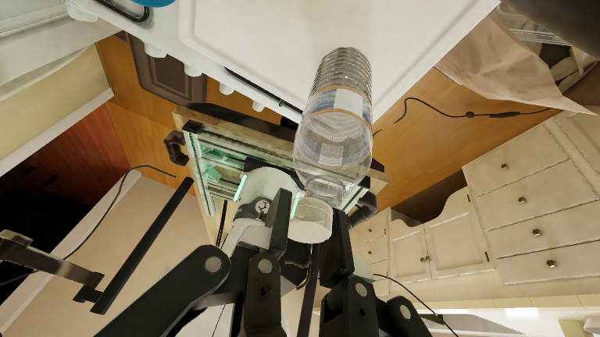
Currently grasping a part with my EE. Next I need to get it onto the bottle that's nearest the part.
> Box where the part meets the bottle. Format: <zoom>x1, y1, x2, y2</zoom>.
<zoom>240, 130, 370, 260</zoom>
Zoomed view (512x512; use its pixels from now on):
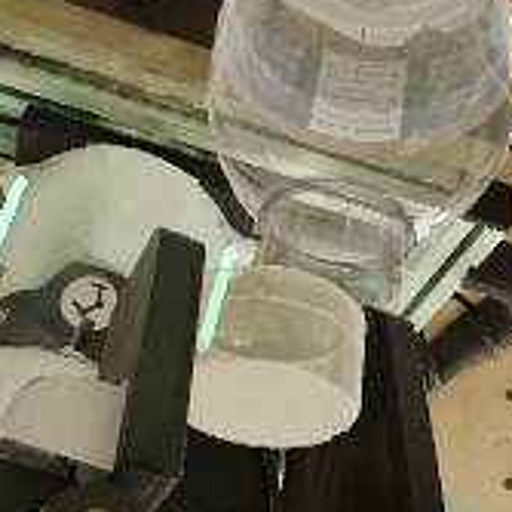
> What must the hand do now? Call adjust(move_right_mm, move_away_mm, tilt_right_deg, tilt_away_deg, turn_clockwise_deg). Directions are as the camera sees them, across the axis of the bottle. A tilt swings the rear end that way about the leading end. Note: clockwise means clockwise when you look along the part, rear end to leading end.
adjust(8.1, 16.2, -5, 1, 0)
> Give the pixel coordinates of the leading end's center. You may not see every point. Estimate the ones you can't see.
(267, 319)
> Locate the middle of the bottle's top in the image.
(327, 286)
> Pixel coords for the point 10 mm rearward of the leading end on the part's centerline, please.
(261, 384)
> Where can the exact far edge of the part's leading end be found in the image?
(262, 365)
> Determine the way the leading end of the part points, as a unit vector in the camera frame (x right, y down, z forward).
[0.12, -0.74, 0.66]
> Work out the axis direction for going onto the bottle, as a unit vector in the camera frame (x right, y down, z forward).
[0.21, -0.74, 0.64]
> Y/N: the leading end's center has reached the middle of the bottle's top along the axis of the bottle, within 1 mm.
no
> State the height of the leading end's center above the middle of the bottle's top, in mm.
17.5 mm
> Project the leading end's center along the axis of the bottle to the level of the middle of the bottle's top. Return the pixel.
(288, 221)
